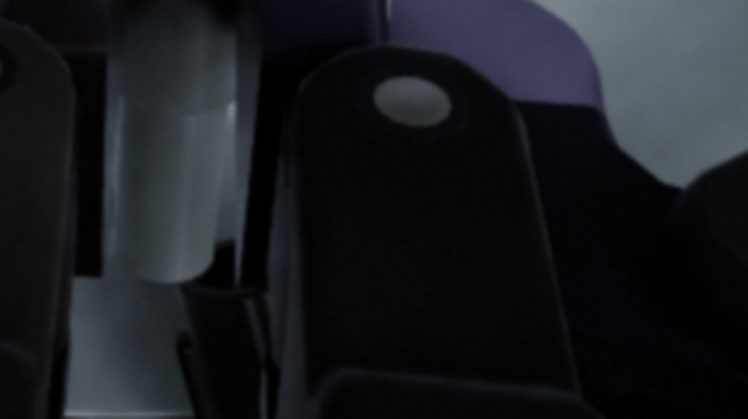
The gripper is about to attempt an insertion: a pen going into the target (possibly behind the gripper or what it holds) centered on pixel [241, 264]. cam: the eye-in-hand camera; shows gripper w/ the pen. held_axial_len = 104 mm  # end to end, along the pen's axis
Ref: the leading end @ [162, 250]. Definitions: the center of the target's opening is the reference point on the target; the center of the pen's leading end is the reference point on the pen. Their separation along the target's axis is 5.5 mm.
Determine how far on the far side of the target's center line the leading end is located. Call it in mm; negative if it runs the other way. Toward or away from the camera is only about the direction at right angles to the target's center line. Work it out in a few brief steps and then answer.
Leading end at [162, 250], target at [241, 264]
Gap along the axis ≈ 5.5 mm
Pushed straight in, it lands at [178, 306]
Its miss has a component of 26.7 px toward the camera
Scale that way ≈ 5.08 px/mm
Offset = 26.7 / 5.08 = 5.3 mm
Answer: -5.3
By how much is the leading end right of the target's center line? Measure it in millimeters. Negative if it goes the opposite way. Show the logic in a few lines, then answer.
Leading end at [162, 250], target at [241, 264]
Gap along the axis ≈ 5.5 mm
Pushed straight in, it lands at [178, 306]
Its miss has a component of 72.2 px left
Scale that way ≈ 11.47 px/mm
Offset = 72.2 / 11.47 = 6.3 mm
Answer: -6.3
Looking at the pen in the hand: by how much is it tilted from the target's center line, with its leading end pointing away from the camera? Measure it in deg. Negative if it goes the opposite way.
15
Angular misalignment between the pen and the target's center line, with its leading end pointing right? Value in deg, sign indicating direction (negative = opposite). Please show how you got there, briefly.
Leading end at [162, 250]
20 mm back along its center line: [177, 54]
If it were straight, that would be at [103, 36]
The difference has a component of 66.6 px right
At about 12.36 px/mm, that's 66.6 / 12.36 = 5.4 mm
Its rear end leans asin(5.4 / 20) = 16° that way, so its leading end points left
Answer: -16
